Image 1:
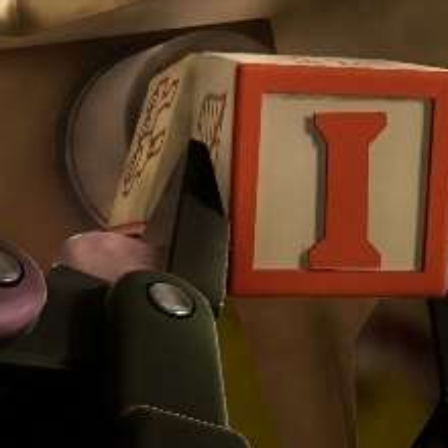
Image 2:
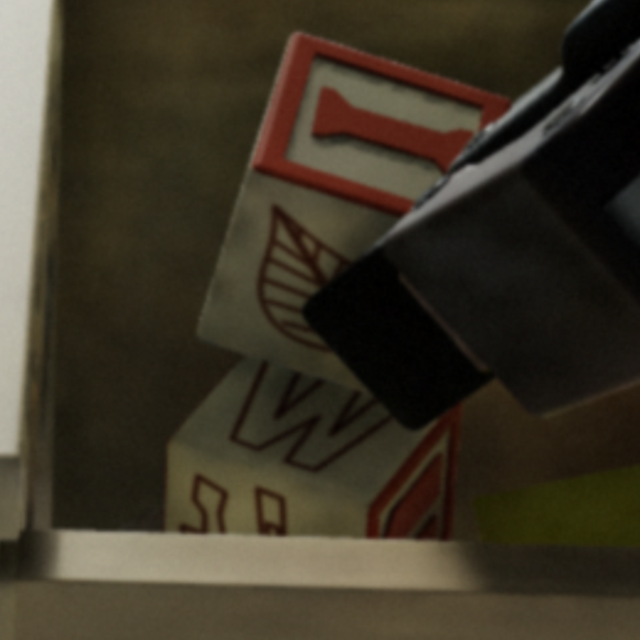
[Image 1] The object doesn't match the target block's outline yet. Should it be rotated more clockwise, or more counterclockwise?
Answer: It should be rotated more clockwise.
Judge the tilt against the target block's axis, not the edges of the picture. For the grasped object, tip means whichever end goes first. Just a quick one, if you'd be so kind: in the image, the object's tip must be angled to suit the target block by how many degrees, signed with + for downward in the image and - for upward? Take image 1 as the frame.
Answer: +11°
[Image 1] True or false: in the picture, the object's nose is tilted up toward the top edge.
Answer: True
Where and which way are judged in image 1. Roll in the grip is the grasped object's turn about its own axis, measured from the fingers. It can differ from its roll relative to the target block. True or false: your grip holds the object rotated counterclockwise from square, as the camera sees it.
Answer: True
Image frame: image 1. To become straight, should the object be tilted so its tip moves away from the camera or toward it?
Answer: It should be tilted so its tip moves toward the camera.
